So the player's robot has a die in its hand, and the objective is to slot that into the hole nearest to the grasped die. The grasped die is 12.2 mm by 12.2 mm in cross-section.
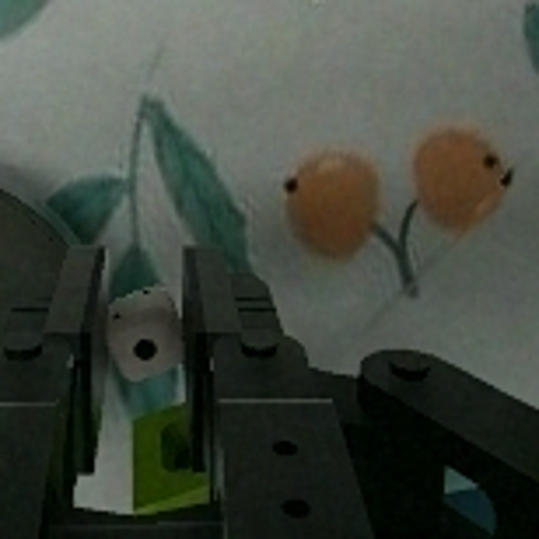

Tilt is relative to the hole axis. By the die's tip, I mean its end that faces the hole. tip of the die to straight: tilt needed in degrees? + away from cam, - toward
+6°

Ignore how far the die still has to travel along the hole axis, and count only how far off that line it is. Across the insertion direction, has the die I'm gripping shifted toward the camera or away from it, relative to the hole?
It has shifted toward the camera.
